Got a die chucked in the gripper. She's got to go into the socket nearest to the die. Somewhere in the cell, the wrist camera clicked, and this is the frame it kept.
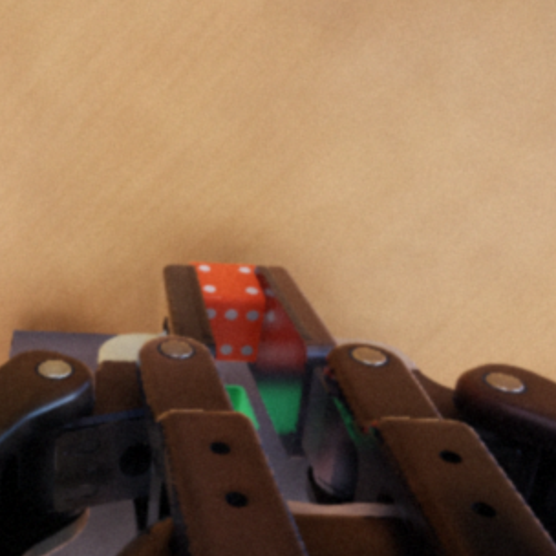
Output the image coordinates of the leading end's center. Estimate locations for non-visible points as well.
(218, 342)
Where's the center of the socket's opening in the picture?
(209, 405)
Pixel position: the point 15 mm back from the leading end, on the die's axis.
(227, 280)
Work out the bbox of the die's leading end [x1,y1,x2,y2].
[178, 320, 262, 365]
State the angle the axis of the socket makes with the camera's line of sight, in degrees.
59.2 degrees
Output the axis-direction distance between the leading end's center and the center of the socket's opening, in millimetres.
13 mm
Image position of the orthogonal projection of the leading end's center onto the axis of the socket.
(215, 351)
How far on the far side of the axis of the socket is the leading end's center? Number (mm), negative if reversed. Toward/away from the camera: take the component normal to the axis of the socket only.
5
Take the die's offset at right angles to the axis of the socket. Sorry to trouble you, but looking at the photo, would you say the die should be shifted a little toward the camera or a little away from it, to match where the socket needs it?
toward
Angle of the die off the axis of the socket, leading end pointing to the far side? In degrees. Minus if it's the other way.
7.2
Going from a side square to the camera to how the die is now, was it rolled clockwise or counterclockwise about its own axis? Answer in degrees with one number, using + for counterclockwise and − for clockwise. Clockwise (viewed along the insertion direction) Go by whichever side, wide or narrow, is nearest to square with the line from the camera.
12.2
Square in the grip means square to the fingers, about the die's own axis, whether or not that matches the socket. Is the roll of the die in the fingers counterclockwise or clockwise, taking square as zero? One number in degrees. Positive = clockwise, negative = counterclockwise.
1.3
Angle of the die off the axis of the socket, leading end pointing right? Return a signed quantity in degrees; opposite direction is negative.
-1.2
